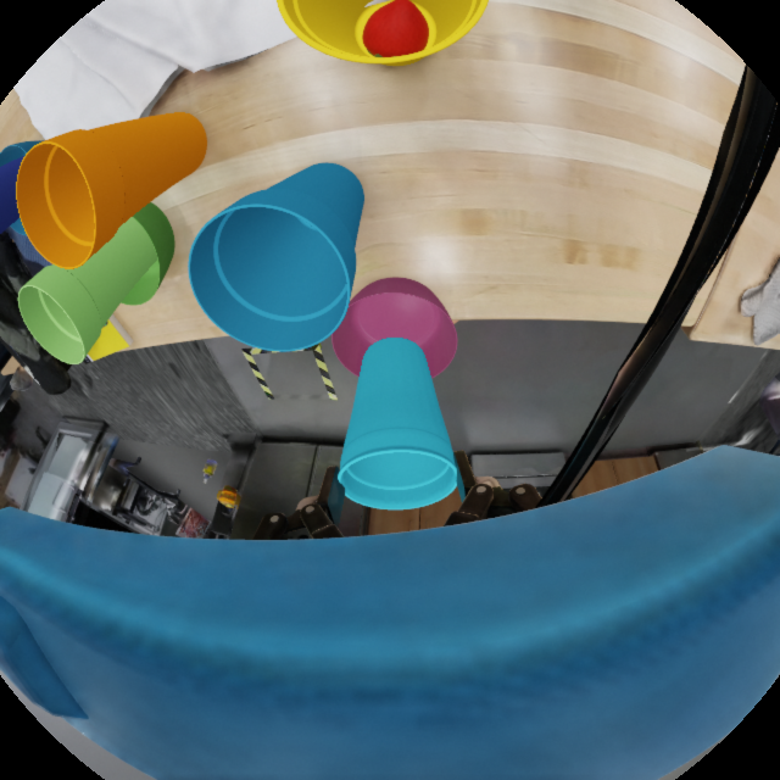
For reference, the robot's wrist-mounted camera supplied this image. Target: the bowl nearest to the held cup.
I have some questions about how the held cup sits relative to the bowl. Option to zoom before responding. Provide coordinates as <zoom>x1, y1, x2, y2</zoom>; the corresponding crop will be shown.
<zoom>210, 220, 580, 590</zoom>
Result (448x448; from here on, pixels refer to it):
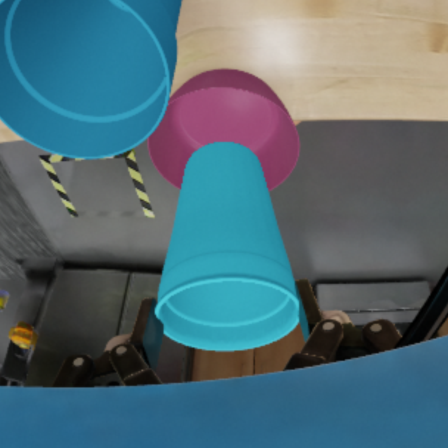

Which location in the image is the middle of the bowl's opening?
[223, 150]

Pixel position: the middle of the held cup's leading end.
[223, 170]

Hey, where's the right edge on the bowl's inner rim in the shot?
[297, 157]

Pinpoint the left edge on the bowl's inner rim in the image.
[149, 145]

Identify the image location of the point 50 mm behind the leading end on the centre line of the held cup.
[224, 223]

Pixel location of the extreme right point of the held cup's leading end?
[260, 172]

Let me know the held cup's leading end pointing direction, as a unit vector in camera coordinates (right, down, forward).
[-0.01, -0.70, 0.71]

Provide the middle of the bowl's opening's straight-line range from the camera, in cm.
31.6 cm

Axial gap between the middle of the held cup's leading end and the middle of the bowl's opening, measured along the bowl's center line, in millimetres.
33.7 mm

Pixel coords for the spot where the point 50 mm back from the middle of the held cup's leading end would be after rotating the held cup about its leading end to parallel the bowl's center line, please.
[219, 227]

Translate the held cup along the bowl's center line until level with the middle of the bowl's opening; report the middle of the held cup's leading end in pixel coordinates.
[225, 139]

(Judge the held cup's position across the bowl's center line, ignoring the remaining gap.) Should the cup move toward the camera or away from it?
away

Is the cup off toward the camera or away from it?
toward

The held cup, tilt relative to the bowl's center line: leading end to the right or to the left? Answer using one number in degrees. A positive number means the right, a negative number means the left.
-4

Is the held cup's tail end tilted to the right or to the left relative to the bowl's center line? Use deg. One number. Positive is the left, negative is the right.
-4

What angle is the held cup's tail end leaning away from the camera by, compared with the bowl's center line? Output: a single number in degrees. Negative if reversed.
-5
